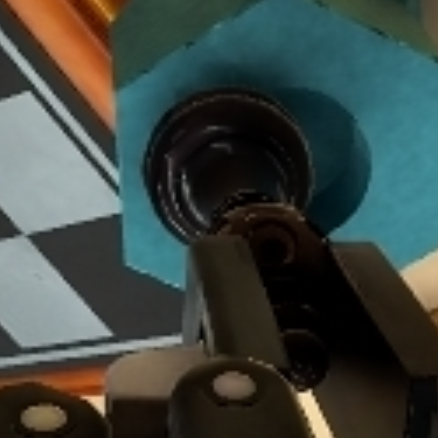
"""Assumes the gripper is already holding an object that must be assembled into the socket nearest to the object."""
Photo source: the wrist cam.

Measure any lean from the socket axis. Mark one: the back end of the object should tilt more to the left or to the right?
left

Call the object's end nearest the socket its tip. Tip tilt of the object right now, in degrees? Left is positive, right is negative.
+2°

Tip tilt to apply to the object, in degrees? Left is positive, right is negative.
-2°

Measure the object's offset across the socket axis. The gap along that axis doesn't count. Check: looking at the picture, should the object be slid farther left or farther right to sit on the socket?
Farther right

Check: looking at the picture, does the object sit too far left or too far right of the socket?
Too far left

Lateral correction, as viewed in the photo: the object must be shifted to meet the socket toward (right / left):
Right

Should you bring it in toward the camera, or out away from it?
Out away from it
